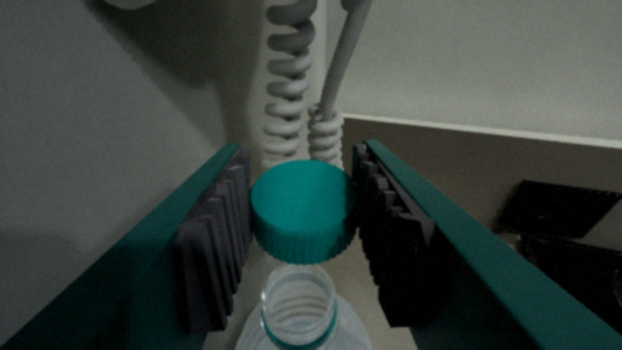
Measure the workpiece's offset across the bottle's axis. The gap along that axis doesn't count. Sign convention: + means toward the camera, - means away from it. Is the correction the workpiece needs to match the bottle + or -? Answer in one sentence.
The correction is +.
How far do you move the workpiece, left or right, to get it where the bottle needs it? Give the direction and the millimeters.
3.8 mm left
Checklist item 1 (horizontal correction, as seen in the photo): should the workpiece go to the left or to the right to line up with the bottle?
Left
